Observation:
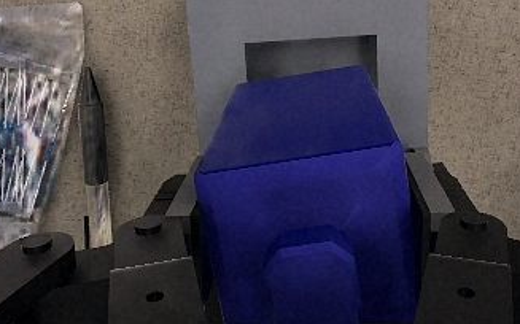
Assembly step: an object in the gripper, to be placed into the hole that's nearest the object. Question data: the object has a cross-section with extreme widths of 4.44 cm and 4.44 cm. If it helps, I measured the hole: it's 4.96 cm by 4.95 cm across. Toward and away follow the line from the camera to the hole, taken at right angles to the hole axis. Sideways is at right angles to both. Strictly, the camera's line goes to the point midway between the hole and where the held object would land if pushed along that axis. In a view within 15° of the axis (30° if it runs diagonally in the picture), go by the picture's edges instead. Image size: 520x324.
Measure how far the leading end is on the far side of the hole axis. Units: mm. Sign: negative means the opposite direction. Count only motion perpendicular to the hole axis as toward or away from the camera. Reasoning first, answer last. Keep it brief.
Leading end at x=309, y=135, hole at x=314, y=102
Gap along the axis ≈ 20.7 mm
Pushed straight in, it lands at x=303, y=117
Its miss has a component of 9.7 px further from the camera
Scale that way ≈ 2.53 px/mm
Offset = 9.7 / 2.53 = 3.8 mm
Answer: 3.8
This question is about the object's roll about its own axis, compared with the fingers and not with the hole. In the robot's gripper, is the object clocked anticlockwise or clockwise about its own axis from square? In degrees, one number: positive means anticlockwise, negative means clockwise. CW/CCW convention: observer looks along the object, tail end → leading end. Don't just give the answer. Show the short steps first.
Across its leading end, its midline runs from x=246, y=145 to x=373, y=125
Square in the fingers, that would run from x=245, y=136 to x=374, y=134
So it's rolled about 8° anticlockwise
Answer: 8
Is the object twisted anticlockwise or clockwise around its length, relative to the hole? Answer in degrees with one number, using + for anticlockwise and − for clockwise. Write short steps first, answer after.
Across its leading end, its midline runs from x=246, y=145 to x=373, y=125
Matched to the hole, that would run from x=245, y=138 to x=374, y=132
So it's rolled about 6° anticlockwise
Answer: 6
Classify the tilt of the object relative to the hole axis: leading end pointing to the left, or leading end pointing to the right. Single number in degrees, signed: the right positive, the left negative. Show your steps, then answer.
Leading end at x=309, y=135
50 mm back along its center line: x=311, y=198
If it were straight, that would be at x=331, y=198
The difference has a component of 19.0 px to the left
At about 3.85 px/mm, that's 19.0 / 3.85 = 4.9 mm
Its tail end leans asin(4.9 / 50) = 6° that way, so its leading end points to the right
Answer: 6
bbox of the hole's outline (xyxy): [243, 33, 380, 170]
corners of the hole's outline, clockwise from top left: x=243, y=42, x=377, y=33, x=380, y=158, x=253, y=170
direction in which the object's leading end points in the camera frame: [-0.01, -0.20, 0.98]
